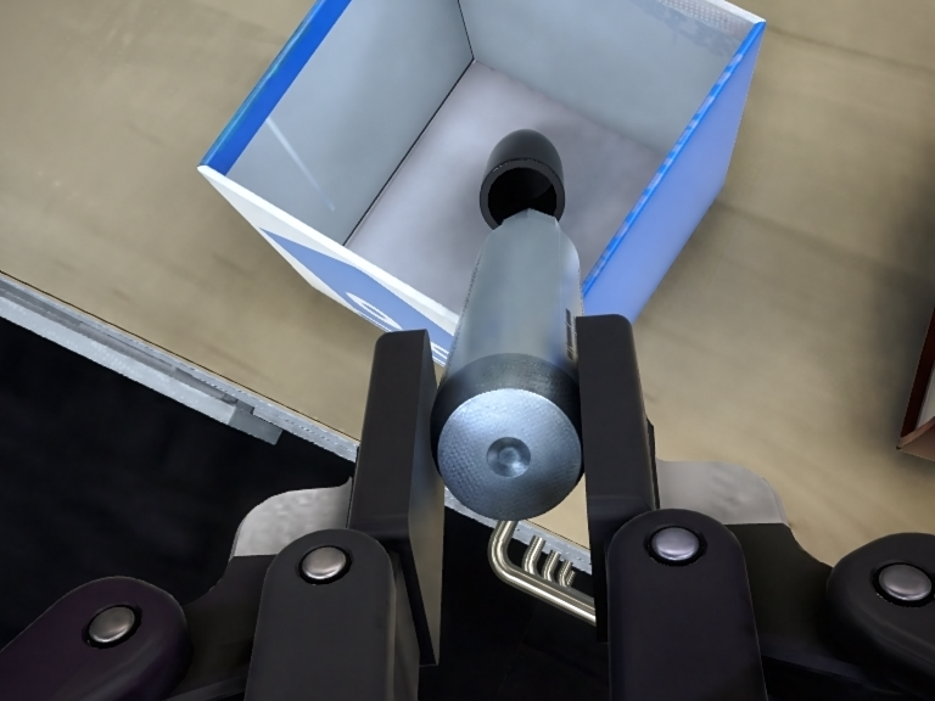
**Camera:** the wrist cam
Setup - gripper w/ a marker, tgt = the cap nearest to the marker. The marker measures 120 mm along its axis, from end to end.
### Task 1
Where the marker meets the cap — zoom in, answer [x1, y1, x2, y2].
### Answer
[330, 60, 650, 380]
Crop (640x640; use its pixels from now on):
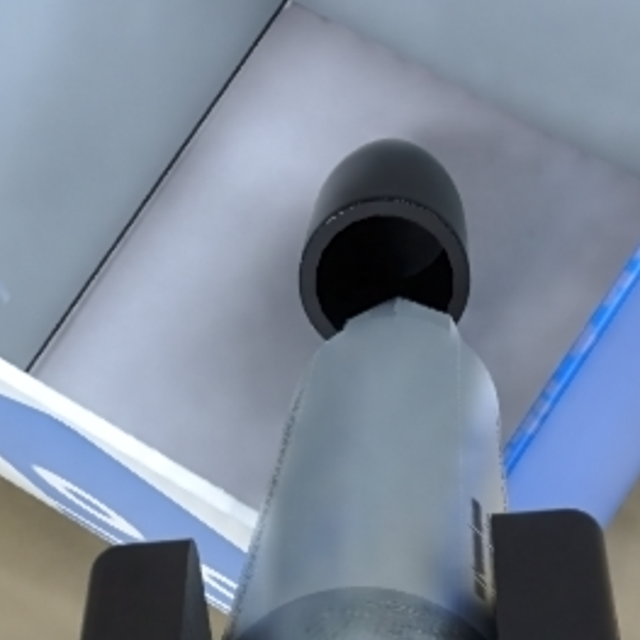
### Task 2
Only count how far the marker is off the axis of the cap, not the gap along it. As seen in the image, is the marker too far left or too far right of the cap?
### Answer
Too far right
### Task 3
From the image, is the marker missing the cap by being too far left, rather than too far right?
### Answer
No
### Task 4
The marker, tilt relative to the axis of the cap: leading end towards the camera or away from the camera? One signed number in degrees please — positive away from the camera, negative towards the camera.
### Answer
+6
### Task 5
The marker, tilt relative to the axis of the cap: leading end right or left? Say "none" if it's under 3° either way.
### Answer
none
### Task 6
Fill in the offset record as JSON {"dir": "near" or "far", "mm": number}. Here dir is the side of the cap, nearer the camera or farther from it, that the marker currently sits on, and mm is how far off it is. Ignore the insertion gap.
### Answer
{"dir": "near", "mm": 0.7}
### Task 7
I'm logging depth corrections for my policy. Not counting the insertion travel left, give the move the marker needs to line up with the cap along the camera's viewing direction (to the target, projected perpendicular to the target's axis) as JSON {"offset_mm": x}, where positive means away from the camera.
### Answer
{"offset_mm": 0.7}
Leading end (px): (401, 368)
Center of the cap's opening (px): (384, 282)
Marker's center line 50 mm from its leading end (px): (387, 492)
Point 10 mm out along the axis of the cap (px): (382, 306)
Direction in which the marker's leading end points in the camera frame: [0.08, -0.32, 0.94]
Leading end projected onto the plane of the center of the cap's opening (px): (405, 278)
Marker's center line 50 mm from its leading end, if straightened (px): (392, 547)
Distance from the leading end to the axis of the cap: 2.8 mm
